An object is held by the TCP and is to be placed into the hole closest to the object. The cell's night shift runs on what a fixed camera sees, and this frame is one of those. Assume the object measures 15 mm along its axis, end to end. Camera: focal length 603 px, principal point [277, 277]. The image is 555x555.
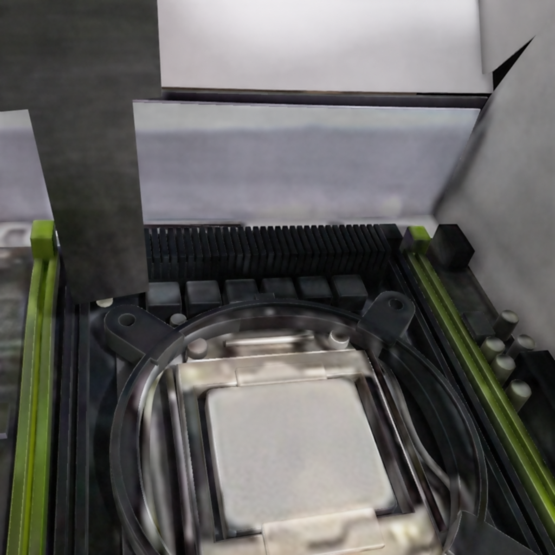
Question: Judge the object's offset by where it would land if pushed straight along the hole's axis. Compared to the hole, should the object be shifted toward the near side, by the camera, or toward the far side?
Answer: Toward the far side, 2.7 mm.
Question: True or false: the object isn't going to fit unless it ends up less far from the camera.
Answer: False
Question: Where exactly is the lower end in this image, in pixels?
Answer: [104, 302]
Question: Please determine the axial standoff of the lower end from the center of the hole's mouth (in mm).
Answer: 10.0
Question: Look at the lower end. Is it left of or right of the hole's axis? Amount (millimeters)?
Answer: 5.4 mm left
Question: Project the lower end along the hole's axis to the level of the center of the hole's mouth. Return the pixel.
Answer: [106, 328]
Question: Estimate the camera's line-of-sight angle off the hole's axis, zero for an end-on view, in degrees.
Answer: 42
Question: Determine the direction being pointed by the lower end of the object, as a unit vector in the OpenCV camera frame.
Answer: [-0.16, 0.71, 0.69]
